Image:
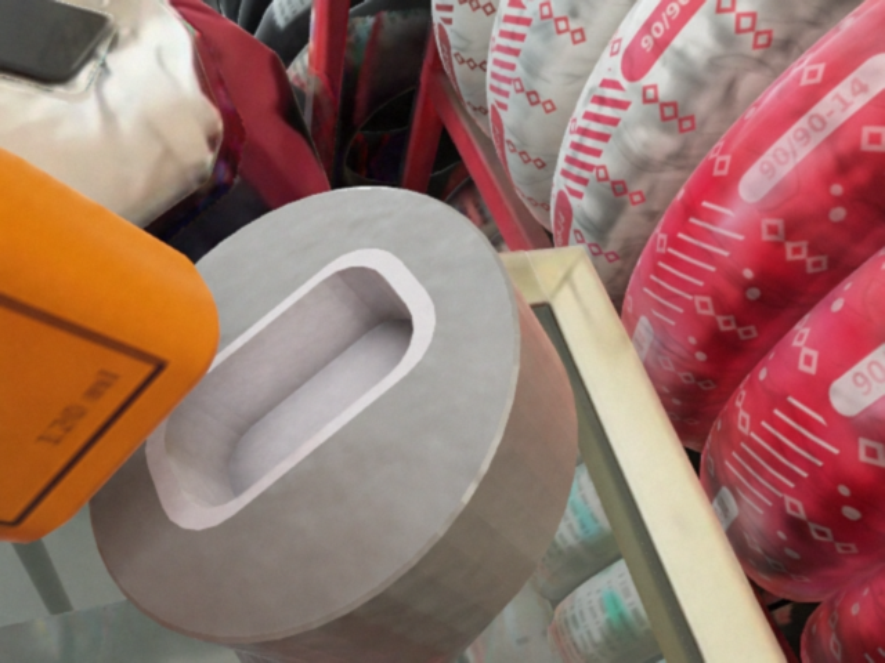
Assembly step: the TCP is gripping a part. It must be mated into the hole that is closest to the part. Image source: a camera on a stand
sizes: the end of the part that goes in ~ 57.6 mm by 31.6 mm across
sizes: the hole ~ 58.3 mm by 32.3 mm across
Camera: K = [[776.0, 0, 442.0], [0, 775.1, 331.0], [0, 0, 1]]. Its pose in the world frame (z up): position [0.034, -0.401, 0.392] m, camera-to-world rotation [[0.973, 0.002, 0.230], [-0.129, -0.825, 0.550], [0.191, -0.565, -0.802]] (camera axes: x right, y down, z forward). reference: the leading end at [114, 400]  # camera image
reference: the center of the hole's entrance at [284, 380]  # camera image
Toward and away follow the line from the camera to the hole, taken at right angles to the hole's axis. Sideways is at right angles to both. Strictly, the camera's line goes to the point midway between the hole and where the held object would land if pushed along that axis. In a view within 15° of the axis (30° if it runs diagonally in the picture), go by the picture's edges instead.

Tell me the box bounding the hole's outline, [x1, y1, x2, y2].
[163, 266, 412, 506]
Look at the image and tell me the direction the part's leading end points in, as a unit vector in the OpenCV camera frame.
[0.48, 0.35, 0.80]
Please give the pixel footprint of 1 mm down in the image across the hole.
5.0
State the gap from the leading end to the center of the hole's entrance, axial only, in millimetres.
23 mm
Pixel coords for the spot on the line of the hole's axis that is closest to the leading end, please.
[214, 325]
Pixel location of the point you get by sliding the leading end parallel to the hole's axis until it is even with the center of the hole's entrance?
[195, 446]
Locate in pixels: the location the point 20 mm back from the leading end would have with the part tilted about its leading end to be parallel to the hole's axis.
[24, 347]
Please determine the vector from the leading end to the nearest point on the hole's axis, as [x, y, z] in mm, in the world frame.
[17.6, 8.5, 11.8]
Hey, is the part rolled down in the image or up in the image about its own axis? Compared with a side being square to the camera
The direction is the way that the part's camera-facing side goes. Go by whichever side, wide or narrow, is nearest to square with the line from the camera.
Down
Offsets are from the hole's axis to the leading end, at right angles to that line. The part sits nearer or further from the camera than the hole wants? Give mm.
Further, 9 mm.
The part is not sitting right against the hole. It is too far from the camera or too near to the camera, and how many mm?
Too far from the camera, by 9 mm.
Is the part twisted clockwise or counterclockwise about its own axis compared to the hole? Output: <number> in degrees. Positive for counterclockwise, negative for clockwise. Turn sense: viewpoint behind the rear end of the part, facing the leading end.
+1.2
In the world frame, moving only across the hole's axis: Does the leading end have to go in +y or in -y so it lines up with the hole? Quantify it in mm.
+y, 8 mm
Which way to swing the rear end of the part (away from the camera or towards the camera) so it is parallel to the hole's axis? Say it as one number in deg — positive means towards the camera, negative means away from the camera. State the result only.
+0.1
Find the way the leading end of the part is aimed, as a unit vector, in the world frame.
[0.66, 0.09, -0.75]
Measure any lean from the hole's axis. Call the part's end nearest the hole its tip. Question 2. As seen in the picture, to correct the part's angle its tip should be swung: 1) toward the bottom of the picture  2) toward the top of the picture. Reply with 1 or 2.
1
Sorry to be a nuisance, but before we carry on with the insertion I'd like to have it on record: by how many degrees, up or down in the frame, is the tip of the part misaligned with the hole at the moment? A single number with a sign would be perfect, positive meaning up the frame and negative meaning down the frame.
+9.6°
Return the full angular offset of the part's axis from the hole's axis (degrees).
9.7°
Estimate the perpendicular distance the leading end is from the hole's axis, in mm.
23 mm
